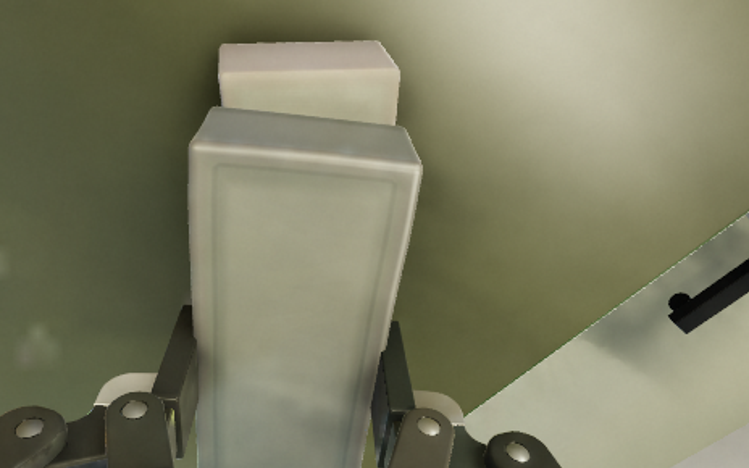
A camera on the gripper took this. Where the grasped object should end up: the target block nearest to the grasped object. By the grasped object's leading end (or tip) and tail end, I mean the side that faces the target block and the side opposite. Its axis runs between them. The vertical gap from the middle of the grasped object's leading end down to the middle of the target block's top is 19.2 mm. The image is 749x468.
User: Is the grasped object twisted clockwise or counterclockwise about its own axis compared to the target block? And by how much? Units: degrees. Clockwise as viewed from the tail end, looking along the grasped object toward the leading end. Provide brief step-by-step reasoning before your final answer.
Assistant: Across its leading end, its midline runs from [212, 308] to [369, 319]
Matched to the target block, that would run from [212, 314] to [370, 313]
So it's rolled about 6° clockwise
Final answer: Clockwise, 6°

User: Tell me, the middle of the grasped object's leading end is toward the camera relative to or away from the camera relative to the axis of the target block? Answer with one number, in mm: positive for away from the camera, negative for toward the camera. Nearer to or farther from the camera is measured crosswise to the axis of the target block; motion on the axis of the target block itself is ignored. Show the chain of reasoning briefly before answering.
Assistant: Leading end at [292, 314], target block at [314, 259]
Gap along the axis ≈ 19.2 mm
Pushed straight on, it lands at [286, 276]
Its miss has a component of 12.2 px away from the camera
Scale that way ≈ 2.31 px/mm
Offset = 12.2 / 2.31 = 5.3 mm
Final answer: 5.3

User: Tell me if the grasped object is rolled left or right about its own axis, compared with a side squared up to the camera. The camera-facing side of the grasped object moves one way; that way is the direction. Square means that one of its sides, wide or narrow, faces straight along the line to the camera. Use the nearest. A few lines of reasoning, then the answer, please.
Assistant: Across its leading end, its midline runs from [212, 308] to [369, 319]
Square to the camera, that would run from [212, 309] to [369, 318]
So it's rolled about 2° right
Final answer: Right

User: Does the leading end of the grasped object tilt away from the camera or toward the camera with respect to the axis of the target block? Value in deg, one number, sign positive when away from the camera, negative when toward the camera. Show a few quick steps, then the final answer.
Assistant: If it were straight, the grasped object would be seen about 43° from end-on
It's seen about 36° from end-on
Its tail end leans 43 - 36 = 7° toward the camera, so its leading end points away from the camera
Final answer: 7

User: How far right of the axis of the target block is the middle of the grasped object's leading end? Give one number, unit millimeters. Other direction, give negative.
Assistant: -10.1

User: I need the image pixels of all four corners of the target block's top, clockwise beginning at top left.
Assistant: [219, 74], [404, 70], [372, 374], [253, 386]

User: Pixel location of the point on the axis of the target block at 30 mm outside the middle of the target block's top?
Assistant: [326, 319]

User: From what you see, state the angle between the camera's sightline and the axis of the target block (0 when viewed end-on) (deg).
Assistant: 37°

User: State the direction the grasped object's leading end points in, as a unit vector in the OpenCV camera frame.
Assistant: [-0.04, -0.56, 0.83]

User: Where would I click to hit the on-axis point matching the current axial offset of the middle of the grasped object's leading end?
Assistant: [321, 296]

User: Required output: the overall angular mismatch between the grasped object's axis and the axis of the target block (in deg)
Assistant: 9°
